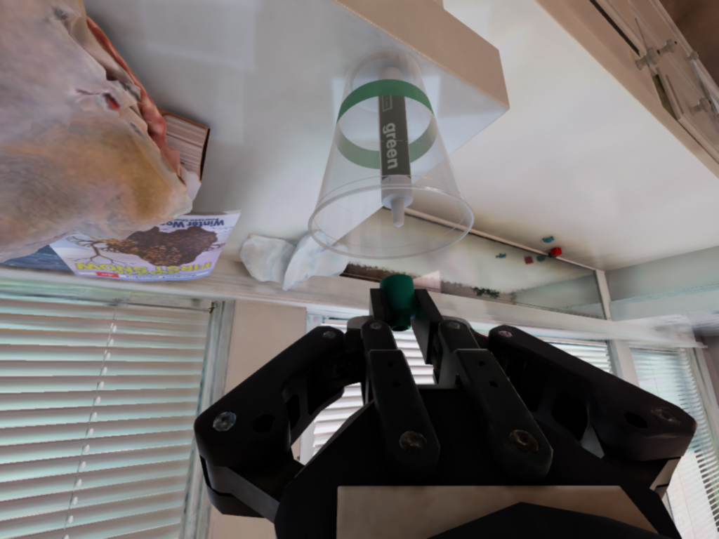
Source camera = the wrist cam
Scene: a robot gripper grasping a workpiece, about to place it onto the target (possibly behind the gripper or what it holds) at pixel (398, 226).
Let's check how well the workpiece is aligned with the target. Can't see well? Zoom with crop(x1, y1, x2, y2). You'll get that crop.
crop(300, 180, 480, 360)
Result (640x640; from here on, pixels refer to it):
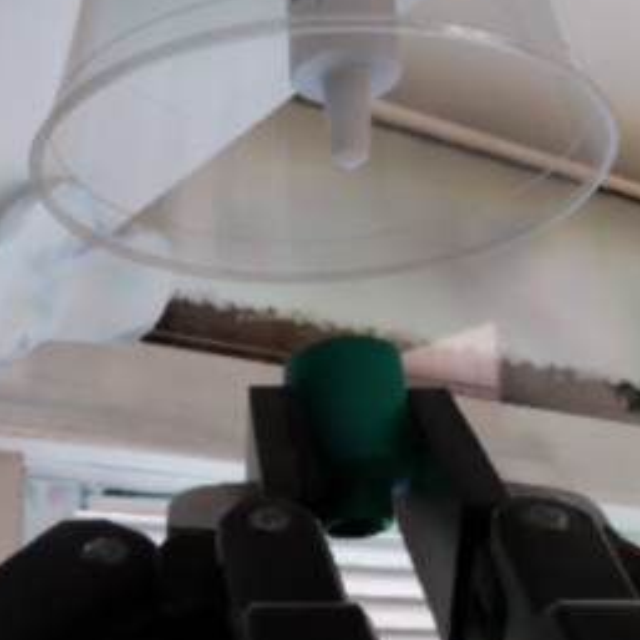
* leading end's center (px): (341, 360)
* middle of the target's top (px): (350, 165)
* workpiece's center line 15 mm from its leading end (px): (349, 449)
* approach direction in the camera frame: [-0.01, -0.95, 0.32]
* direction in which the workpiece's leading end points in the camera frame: [-0.02, -0.86, 0.52]
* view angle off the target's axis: 64.2°
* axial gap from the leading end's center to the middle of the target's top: 2.97 cm
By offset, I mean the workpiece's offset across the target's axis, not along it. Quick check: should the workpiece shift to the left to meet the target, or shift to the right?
It should shift to the right.
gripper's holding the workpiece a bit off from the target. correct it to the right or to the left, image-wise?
to the right
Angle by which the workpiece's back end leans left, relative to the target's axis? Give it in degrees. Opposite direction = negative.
-2.2
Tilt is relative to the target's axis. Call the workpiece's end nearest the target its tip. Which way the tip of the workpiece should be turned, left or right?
It should be turned to the right.
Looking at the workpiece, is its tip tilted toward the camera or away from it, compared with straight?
away
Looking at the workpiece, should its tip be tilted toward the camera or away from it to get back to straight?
toward
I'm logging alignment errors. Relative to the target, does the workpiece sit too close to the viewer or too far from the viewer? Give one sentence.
It sits too far from the viewer.
